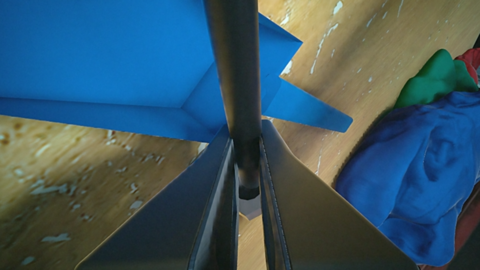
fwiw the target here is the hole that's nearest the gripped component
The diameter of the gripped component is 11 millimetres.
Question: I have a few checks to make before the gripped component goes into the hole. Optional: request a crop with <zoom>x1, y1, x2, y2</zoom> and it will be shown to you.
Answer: <zoom>200, 120, 300, 220</zoom>
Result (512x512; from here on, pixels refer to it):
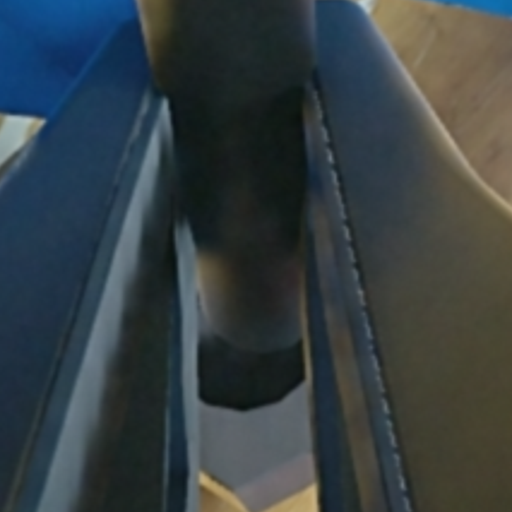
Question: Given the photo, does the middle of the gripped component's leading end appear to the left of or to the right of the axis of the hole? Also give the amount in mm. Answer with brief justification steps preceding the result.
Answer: Leading end at [263, 298], hole at [241, 328]
Gap along the axis ≈ 2.0 mm
Pushed straight in, it lands at [265, 304]
Its miss has a component of 23.7 px to the right
Scale that way ≈ 11.07 px/mm
Offset = 23.7 / 11.07 = 2.1 mm
So: 2.1 mm right
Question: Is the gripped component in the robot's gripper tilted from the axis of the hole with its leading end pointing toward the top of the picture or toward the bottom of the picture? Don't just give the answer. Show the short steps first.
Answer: Leading end at [263, 298]
30 mm back along its center line: [244, 144]
If it were straight, that would be at [227, 196]
The difference has a component of 53.2 px toward the top of the picture
At about 13.19 px/mm, that's 53.2 / 13.19 = 4.0 mm
Its tail end leans asin(4.0 / 30) = 8° that way, so its leading end points toward the bottom of the picture
So: Down
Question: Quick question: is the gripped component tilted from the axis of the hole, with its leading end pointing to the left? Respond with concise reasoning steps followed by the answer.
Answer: Leading end at [263, 298]
30 mm back along its center line: [244, 144]
If it were straight, that would be at [227, 196]
The difference has a component of 16.8 px to the right
At about 13.84 px/mm, that's 16.8 / 13.84 = 1.2 mm
Its tail end leans asin(1.2 / 30) = 2° that way, so its leading end points to the left
So: Yes
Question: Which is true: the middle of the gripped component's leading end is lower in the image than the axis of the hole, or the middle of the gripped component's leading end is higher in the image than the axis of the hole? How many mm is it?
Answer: 2.2 mm higher
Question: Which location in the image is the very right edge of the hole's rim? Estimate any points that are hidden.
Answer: [324, 326]
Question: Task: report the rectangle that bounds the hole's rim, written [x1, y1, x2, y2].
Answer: [161, 249, 323, 410]
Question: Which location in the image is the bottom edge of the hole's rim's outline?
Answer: [242, 411]
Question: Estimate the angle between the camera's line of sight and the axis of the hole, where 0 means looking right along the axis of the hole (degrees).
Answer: 14
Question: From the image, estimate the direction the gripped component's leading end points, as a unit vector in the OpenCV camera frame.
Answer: [0.08, 0.50, 0.86]
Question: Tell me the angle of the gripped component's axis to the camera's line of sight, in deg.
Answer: 22
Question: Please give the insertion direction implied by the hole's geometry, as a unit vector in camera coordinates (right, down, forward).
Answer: [0.12, 0.37, 0.92]
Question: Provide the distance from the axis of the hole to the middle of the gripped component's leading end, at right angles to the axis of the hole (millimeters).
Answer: 3.0
